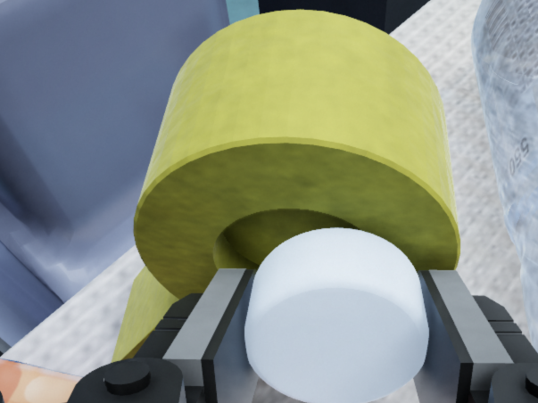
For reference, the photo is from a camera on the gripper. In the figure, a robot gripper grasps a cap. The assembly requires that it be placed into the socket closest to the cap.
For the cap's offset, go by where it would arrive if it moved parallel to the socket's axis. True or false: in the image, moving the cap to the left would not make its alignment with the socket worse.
True
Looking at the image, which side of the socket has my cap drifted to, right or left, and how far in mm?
Right, 7.9 mm
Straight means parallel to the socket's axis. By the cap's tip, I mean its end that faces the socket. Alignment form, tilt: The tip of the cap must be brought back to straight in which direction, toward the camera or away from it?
The tip must be brought back 17° toward the camera.
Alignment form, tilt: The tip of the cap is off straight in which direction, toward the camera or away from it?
The tip is off straight by 17° away from the camera.
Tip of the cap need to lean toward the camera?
Yes
